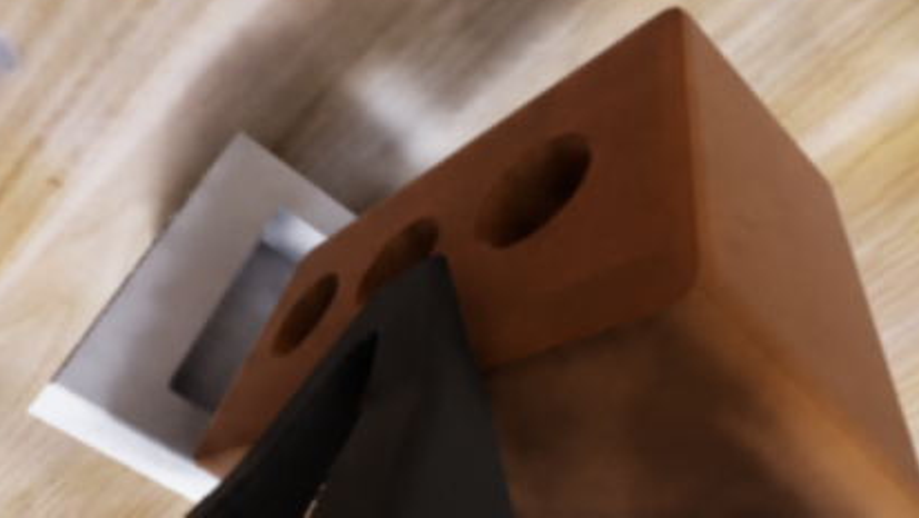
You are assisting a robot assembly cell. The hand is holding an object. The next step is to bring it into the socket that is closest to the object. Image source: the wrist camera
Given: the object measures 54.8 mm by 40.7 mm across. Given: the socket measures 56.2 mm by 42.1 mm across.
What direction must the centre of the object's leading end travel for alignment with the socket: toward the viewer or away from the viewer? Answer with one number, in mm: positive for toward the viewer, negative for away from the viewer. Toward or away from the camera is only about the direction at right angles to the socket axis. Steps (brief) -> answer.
Leading end at (321, 394), socket at (297, 330)
Gap along the axis ≈ 14.6 mm
Pushed straight in, it lands at (293, 403)
Its miss has a component of 29.0 px toward the viewer
Scale that way ≈ 3.66 px/mm
Offset = 29.0 / 3.66 = 7.9 mm
=> -7.9
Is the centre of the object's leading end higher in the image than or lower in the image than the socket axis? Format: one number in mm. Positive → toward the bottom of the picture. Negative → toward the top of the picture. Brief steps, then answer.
Leading end at (321, 394), socket at (297, 330)
Gap along the axis ≈ 14.6 mm
Pushed straight in, it lands at (293, 403)
Its miss has a component of 66.1 px toward the bottom of the picture
Scale that way ≈ 4.08 px/mm
Offset = 66.1 / 4.08 = 16.2 mm
=> 16.2
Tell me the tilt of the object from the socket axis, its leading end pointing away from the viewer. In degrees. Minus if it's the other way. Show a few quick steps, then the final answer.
If it were straight, the object would be seen about 28° from end-on
It's seen about 35° from end-on
Its tail end leans 35 - 28 = 7° away from the viewer, so its leading end points toward the viewer
=> -7
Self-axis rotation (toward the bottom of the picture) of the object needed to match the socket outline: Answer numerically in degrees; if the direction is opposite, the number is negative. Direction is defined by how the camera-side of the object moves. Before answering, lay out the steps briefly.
Across its leading end, its midline runs from (251, 344) to (385, 440)
Matched to the socket, that would run from (250, 347) to (386, 437)
So it's rolled about 2° toward the top of the picture
=> 2
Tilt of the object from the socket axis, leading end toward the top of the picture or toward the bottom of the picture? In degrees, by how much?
down, 1°
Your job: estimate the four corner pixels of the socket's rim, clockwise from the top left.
(278, 203), (395, 287), (318, 477), (165, 387)
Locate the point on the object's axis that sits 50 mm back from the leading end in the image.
(481, 334)
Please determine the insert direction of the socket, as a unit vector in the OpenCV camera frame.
[-0.54, 0.39, 0.75]
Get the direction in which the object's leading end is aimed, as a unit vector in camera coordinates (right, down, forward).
[-0.61, 0.42, 0.67]
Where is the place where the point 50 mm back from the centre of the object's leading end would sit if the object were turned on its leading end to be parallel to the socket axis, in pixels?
(461, 348)
